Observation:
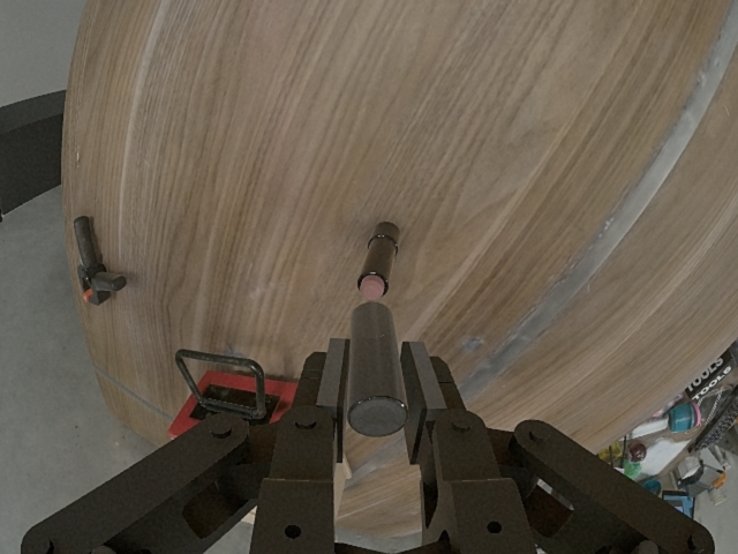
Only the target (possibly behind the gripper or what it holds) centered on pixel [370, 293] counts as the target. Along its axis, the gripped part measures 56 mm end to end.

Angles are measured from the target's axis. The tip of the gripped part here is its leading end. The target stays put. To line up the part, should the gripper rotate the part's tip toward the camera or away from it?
Rotate the tip 11° toward the camera.
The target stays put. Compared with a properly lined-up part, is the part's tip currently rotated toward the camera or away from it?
The tip is rotated 11° away from the camera.
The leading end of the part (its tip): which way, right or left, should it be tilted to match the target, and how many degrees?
Right, 8°
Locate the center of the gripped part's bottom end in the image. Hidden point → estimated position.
[371, 320]
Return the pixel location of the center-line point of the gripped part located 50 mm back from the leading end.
[376, 403]
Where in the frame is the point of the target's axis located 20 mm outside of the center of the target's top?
[363, 319]
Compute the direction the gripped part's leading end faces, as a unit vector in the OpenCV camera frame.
[-0.03, -0.39, 0.92]
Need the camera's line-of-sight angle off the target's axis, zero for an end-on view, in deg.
36°
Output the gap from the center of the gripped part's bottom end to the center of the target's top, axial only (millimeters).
19.8 mm
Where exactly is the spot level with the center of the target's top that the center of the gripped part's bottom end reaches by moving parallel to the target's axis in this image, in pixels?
[377, 294]
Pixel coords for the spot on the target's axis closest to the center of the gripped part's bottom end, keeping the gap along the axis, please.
[363, 319]
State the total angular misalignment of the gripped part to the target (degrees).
14°
